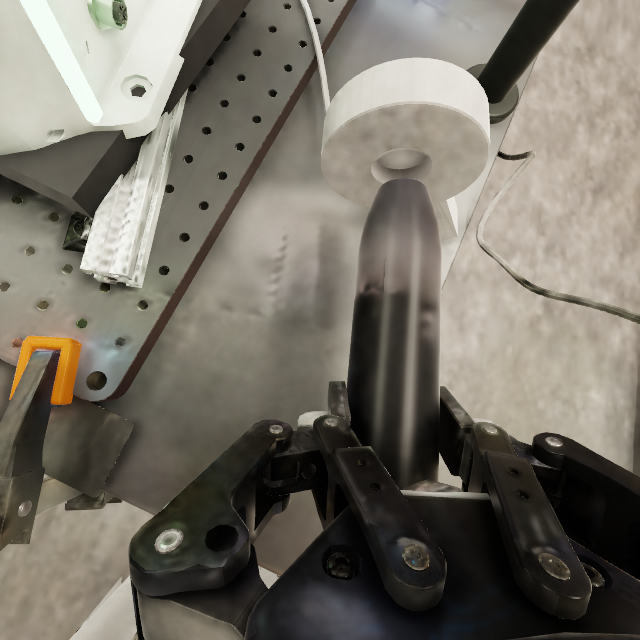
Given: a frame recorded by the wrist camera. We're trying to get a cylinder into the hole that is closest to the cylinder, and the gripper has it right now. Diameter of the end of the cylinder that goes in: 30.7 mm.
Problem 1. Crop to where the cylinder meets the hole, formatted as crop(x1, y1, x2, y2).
crop(260, 30, 590, 360)
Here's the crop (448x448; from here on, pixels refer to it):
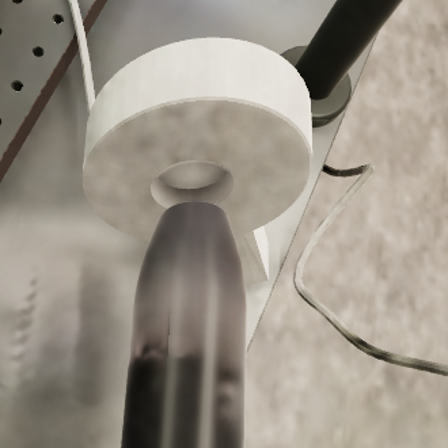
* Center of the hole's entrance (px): (191, 187)
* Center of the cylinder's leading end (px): (192, 219)
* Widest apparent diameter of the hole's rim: 83 px
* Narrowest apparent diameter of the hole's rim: 51 px
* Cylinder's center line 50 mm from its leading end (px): (186, 345)
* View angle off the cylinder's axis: 55°
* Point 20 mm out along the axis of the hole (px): (190, 234)
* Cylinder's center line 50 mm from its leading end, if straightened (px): (189, 347)
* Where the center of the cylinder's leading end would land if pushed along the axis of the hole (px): (193, 179)

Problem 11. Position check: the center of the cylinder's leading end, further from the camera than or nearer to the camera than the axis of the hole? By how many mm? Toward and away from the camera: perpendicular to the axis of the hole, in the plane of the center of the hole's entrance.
Nearer, 5.0 mm

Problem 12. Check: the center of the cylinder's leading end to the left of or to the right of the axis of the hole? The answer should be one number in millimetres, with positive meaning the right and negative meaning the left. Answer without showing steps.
0.8

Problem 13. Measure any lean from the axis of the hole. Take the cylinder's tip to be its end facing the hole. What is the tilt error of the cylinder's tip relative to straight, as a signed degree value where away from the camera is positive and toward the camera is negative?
+2°

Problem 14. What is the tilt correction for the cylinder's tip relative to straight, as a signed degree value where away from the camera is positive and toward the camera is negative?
-2°
